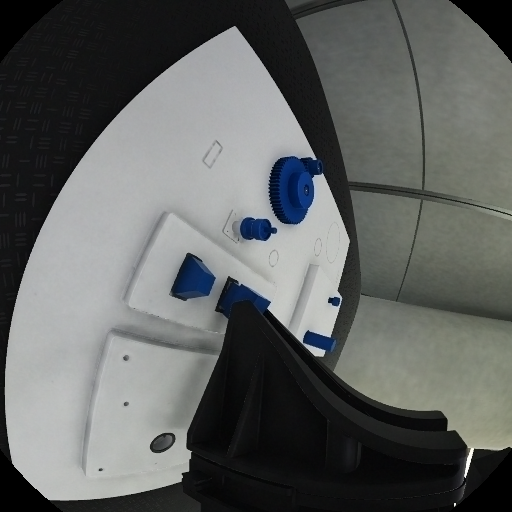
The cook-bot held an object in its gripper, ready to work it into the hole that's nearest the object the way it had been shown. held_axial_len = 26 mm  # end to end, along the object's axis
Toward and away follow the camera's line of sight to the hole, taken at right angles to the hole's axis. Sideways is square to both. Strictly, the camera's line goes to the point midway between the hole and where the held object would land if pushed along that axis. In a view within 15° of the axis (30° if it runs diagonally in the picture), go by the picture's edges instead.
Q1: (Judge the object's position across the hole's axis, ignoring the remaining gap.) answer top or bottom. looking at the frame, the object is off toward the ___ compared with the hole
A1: top
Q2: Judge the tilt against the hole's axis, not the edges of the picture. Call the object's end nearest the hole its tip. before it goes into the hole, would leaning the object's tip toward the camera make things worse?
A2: no
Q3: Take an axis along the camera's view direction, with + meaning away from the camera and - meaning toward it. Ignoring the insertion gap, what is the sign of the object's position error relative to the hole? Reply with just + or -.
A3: -
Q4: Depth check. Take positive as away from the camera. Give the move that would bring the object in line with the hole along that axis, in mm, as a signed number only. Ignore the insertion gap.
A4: +3.1
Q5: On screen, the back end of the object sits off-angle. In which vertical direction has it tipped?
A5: Down
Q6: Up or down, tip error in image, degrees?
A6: Up 14°
